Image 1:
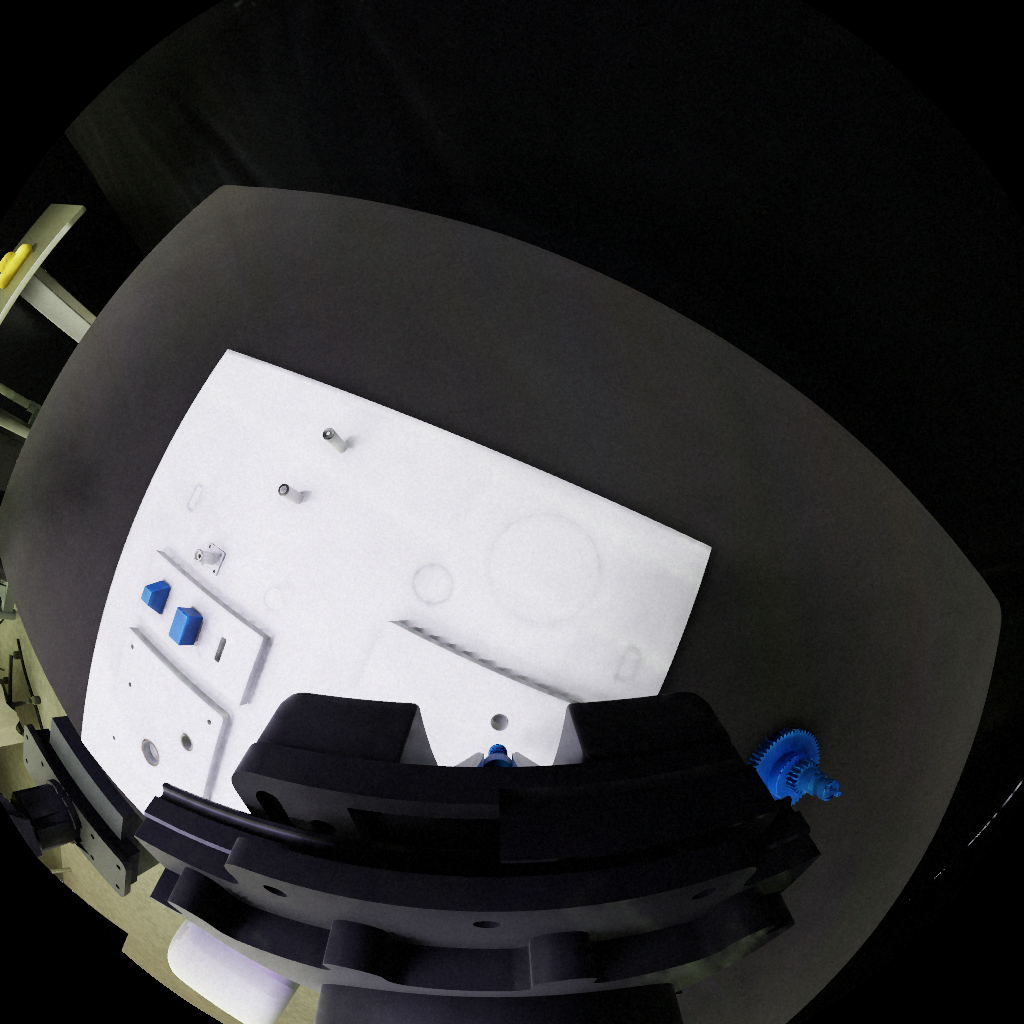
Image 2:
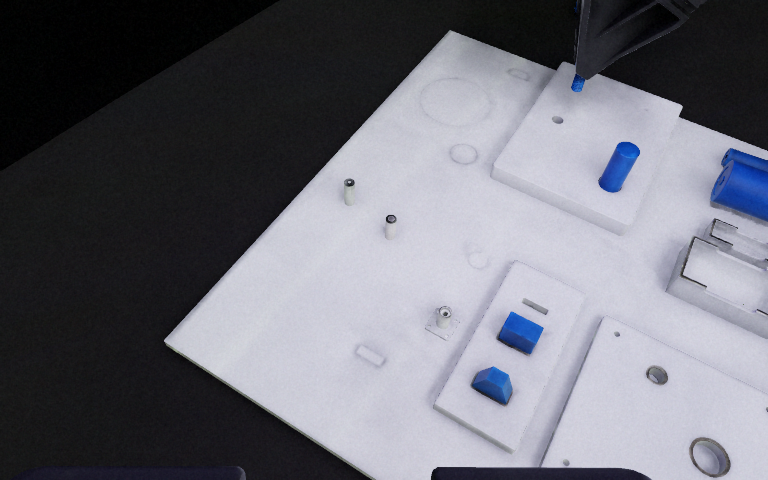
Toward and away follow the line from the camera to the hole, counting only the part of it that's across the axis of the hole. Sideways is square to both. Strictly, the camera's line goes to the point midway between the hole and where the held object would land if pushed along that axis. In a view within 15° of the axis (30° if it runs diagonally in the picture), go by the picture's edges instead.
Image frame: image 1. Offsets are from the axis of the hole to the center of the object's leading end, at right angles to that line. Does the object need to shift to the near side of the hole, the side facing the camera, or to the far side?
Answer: near

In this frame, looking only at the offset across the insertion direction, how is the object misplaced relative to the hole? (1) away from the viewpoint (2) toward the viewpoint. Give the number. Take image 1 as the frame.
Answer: 1
